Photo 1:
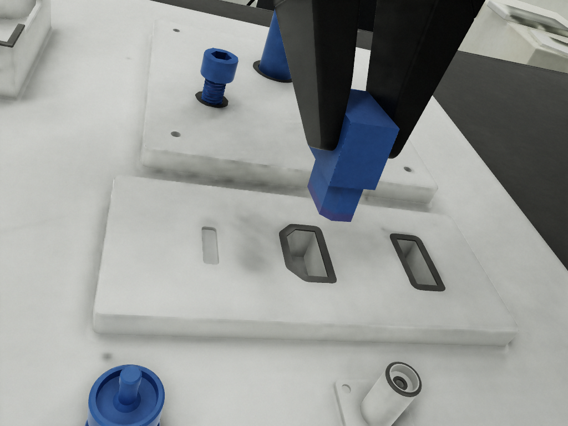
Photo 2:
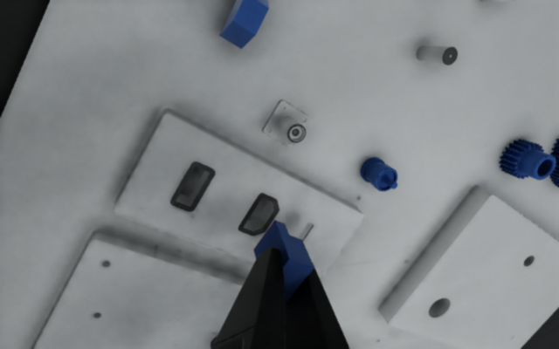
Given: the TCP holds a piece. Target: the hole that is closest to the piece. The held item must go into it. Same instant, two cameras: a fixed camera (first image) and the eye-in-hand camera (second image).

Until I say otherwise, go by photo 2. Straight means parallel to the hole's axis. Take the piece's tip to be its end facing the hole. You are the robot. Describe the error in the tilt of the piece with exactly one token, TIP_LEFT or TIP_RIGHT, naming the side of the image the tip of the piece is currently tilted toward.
TIP_RIGHT
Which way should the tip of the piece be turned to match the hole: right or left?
Left
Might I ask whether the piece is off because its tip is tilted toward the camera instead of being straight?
Yes
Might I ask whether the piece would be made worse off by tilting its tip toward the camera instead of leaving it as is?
Yes
